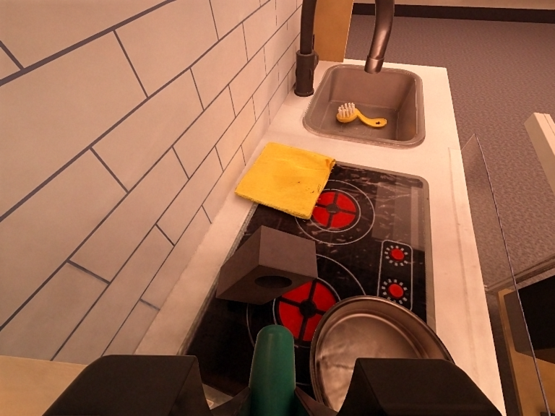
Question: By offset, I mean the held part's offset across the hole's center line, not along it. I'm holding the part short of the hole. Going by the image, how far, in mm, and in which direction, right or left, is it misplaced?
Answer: 2.2 mm, right
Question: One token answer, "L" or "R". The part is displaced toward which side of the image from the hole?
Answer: R
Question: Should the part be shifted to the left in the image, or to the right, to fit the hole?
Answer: It should be shifted to the left.
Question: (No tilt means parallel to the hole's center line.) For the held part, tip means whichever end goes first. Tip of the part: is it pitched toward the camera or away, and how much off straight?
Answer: Away, 5°
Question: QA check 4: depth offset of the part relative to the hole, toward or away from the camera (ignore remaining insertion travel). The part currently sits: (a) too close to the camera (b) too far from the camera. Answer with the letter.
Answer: b
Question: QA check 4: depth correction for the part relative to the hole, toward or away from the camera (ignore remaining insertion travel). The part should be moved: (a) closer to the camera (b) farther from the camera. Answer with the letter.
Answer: a
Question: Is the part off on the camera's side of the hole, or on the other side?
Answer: the other side
